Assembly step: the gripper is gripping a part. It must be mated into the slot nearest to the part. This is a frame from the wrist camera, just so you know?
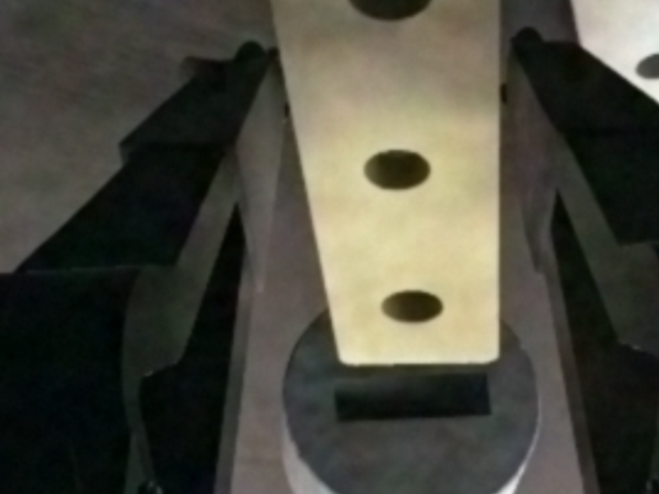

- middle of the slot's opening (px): (412, 396)
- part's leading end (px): (419, 349)
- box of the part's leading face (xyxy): [343, 330, 497, 367]
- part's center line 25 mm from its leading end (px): (413, 270)
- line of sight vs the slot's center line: 23.2 degrees
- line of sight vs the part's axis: 30.0 degrees
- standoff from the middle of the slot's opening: 31.0 mm
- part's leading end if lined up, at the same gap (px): (427, 328)
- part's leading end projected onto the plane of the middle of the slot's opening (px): (404, 415)
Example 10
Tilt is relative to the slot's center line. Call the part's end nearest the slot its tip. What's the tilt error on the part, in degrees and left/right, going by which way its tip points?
8.5° right
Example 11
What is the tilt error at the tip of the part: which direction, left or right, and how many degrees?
Right, 8.5°
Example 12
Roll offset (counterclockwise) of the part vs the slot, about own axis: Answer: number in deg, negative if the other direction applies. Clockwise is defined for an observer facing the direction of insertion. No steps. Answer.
-4.3
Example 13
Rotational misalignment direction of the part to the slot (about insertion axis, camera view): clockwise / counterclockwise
clockwise
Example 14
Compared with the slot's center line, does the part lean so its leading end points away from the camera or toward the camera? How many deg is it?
3.8 degrees toward
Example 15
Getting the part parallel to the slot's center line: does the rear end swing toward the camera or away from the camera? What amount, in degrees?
3.8 degrees toward
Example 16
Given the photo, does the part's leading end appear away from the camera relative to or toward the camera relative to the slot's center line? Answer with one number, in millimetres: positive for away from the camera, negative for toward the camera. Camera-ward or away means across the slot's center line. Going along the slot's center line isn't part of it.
-4.2
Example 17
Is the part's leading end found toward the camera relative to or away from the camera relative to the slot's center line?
toward
